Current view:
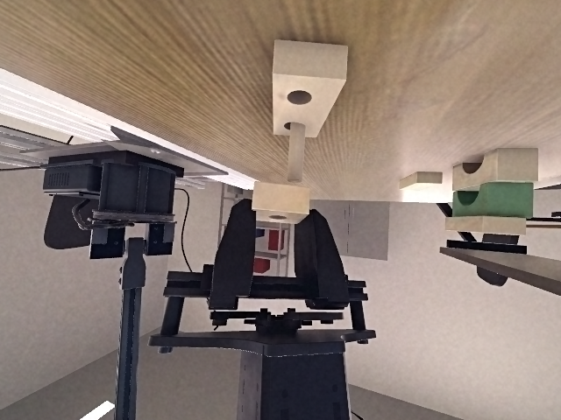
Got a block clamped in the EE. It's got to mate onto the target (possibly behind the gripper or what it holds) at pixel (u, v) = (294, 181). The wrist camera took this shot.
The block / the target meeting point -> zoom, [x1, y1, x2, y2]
[240, 140, 340, 240]
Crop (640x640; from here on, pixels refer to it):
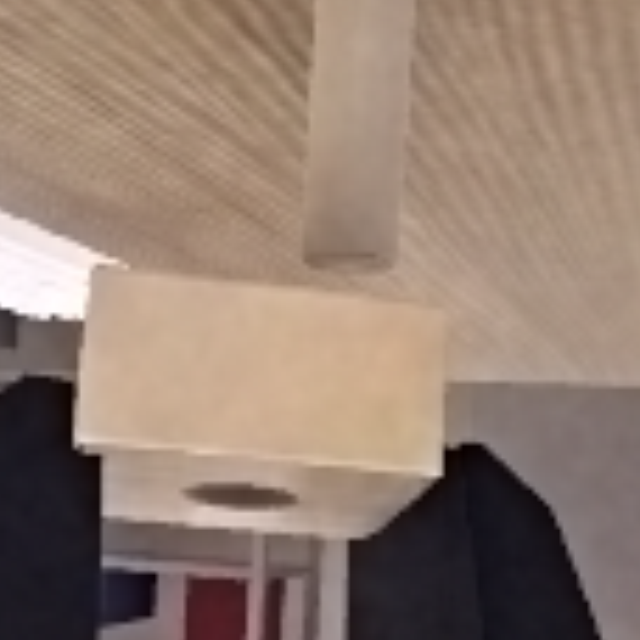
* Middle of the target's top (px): (349, 266)
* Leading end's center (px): (249, 337)
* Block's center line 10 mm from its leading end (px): (242, 443)
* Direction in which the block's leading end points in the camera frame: [0.06, -0.97, 0.25]
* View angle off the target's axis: 80°
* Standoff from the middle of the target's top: 0.008 m
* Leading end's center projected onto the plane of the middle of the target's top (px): (254, 256)
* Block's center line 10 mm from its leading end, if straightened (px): (242, 446)
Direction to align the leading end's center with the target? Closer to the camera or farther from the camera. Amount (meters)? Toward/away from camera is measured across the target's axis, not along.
Hard to tell from this view: probably between 0.003 m closer and 0.009 m farther. I'd look again from closer, or from another side.
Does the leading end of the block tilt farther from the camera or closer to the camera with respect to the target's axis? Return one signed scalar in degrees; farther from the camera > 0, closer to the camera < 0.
12
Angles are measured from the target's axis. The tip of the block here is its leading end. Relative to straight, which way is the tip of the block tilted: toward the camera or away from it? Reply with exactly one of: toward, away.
away
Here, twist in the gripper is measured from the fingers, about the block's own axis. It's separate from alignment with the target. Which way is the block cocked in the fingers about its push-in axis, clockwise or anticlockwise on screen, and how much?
anticlockwise, 10°
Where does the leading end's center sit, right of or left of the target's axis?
Left
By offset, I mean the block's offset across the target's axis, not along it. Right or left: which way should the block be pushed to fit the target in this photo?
It should be pushed to the right.
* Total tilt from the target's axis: 12°
